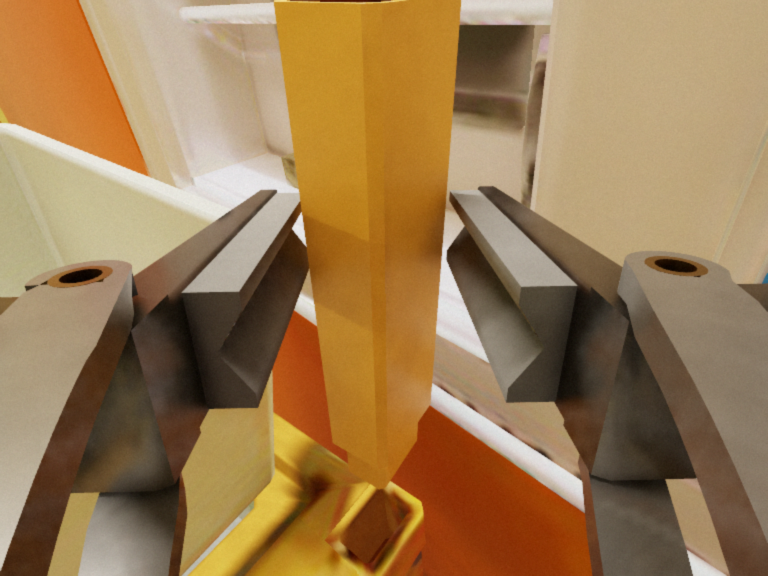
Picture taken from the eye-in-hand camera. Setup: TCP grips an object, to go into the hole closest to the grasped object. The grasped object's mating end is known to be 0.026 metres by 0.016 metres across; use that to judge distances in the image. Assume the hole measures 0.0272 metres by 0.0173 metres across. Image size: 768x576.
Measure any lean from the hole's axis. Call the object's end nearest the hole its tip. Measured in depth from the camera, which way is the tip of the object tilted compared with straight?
Away from the camera
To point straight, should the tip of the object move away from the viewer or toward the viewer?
toward
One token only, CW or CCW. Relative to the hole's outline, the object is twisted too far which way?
CCW
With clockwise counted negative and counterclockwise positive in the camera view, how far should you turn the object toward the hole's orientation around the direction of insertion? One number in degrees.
-6°
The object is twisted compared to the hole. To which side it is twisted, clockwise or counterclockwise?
Counterclockwise
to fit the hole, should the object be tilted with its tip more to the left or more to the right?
right
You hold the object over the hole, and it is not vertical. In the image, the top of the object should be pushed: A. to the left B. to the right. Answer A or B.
A
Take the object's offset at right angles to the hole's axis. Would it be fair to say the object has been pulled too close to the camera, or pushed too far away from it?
pushed
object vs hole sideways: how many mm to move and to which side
8 mm, left
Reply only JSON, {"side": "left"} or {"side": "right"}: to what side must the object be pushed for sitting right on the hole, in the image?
{"side": "left"}
